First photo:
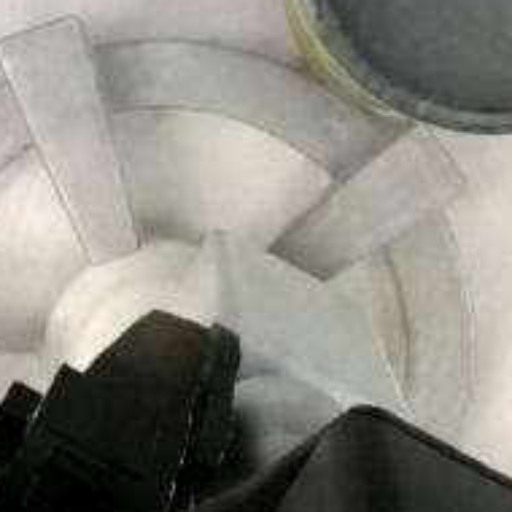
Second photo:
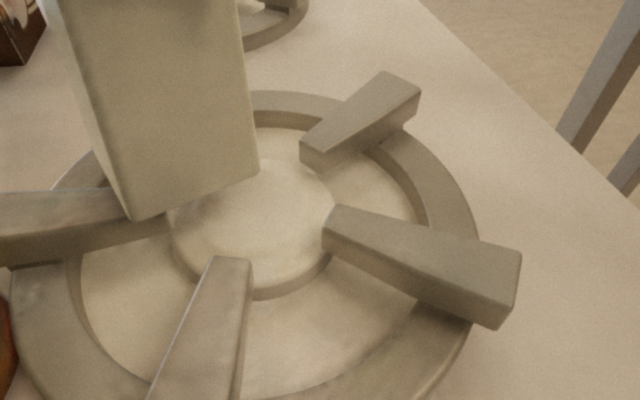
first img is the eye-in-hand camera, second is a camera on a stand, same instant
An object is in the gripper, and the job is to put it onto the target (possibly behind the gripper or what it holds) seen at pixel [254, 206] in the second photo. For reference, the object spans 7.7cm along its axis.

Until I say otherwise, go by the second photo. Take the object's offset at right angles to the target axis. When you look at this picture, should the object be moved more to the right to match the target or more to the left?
right

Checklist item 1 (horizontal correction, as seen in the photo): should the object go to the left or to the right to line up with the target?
Right

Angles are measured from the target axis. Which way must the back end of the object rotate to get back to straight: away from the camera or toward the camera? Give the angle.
Toward the camera, 4.2°

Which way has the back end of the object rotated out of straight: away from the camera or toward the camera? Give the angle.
Away from the camera, 4.2°

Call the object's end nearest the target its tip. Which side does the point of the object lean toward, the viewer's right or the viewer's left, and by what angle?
The viewer's left, 1.7°

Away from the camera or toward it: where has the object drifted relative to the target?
Away from it

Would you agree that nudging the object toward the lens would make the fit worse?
No
